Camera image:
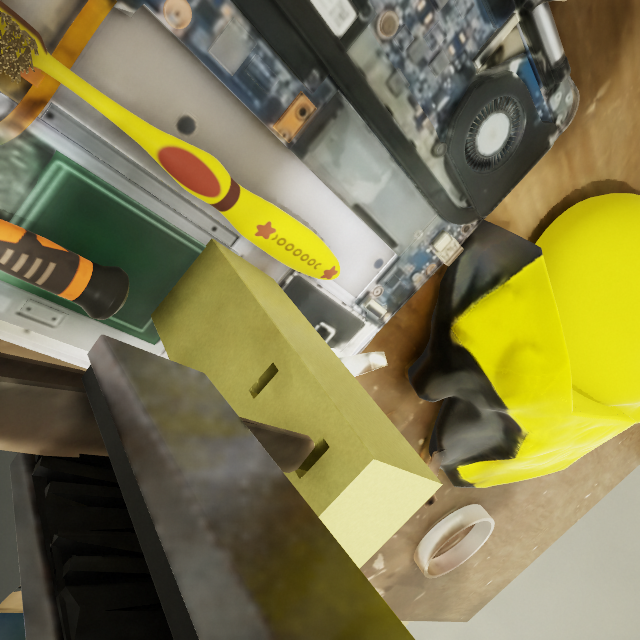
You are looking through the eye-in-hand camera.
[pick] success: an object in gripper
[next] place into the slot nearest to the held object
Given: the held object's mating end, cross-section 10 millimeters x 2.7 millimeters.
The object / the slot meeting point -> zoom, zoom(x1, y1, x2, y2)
zoom(210, 400, 330, 520)
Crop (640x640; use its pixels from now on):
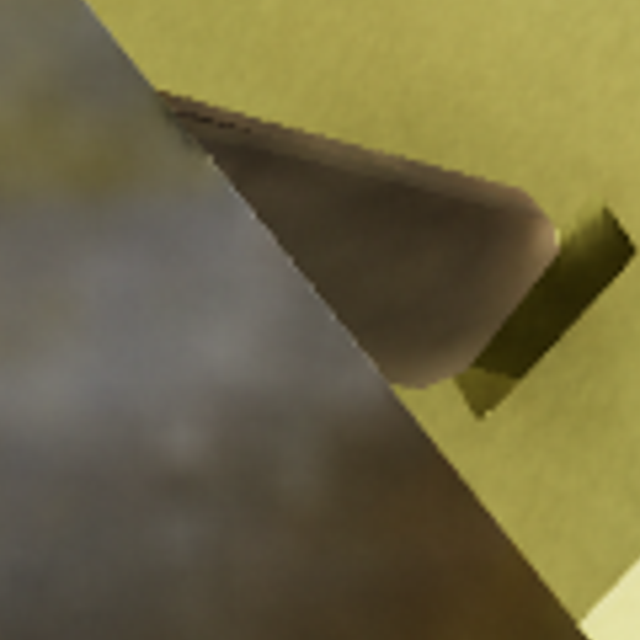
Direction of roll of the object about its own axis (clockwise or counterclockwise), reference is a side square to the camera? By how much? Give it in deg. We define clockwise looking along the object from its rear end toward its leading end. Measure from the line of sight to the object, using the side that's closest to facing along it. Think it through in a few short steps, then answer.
Across its leading end, its midline runs from (440, 370) to (559, 219)
Square to the camera, that would run from (482, 396) to (516, 195)
So it's rolled about 34° clockwise
Answer: clockwise, 34°
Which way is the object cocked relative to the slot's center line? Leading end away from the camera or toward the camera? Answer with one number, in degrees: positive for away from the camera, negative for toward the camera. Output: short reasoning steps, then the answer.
Leading end at (499, 295)
10 mm back along its center line: (374, 273)
If it were straight, that would be at (357, 250)
The difference has a component of 20.9 px toward the camera
At about 16.78 px/mm, that's 20.9 / 16.78 = 1.2 mm
Its rear end leans asin(1.2 / 10) = 7° that way, so its leading end points away from the camera
Answer: 7
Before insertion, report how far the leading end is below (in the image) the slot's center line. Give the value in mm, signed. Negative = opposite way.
0.0
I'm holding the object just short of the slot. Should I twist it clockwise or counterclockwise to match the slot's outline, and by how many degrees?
Clockwise, 5 degrees.
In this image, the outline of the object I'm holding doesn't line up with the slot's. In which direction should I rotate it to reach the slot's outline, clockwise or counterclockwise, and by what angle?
Clockwise, 5°.
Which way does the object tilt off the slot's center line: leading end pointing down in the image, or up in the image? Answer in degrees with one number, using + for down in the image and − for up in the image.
-4
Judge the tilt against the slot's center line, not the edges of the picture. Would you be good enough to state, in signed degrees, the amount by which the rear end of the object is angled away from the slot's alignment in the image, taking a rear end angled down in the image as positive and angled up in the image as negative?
+4°
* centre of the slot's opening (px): (538, 306)
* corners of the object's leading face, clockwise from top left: (544, 203), (573, 236), (454, 387), (426, 353)
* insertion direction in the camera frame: [0.59, 0.39, 0.70]
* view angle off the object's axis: 33°
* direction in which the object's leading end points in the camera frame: [0.52, 0.31, 0.80]
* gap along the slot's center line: 3.7 mm
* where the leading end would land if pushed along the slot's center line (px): (547, 310)
